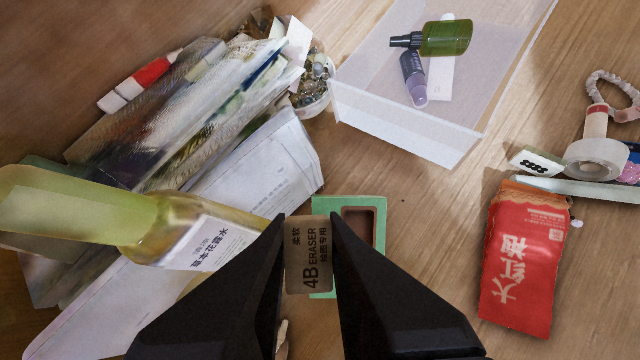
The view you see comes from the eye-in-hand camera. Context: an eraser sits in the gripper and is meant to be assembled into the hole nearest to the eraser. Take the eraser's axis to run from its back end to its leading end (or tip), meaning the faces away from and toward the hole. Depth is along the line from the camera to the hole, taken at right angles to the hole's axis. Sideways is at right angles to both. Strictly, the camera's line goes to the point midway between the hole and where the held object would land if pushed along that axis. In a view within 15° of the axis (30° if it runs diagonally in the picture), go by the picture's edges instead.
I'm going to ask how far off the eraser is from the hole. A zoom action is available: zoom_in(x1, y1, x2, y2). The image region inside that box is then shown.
zoom_in(210, 130, 440, 360)
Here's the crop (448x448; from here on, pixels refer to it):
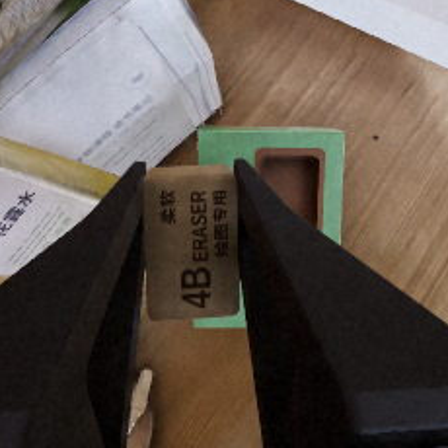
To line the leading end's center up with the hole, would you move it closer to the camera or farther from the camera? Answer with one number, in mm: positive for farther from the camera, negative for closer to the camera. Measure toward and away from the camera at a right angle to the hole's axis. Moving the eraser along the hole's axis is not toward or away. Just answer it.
+23.4
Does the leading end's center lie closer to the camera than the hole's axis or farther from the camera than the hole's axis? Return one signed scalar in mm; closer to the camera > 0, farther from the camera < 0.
+23.4
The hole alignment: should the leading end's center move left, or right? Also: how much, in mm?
right, 35.0 mm
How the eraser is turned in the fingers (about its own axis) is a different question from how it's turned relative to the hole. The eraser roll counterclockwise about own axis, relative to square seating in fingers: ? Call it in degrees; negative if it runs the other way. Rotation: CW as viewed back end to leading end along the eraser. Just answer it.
+1
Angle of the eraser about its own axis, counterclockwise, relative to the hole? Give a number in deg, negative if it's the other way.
+3
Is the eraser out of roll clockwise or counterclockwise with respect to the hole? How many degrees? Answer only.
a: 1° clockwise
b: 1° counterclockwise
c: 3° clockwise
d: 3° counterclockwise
d
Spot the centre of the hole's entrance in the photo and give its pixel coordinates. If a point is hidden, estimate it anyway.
[288, 202]
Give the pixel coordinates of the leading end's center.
[191, 230]
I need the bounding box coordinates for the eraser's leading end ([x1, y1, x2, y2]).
[146, 162, 235, 296]
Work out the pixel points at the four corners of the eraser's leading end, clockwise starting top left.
[146, 166], [231, 162], [235, 291], [151, 296]
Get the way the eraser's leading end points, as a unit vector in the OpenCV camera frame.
[-0.06, -0.05, 1.00]
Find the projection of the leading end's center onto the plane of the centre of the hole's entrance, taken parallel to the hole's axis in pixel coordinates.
[192, 182]
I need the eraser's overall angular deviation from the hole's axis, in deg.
1°
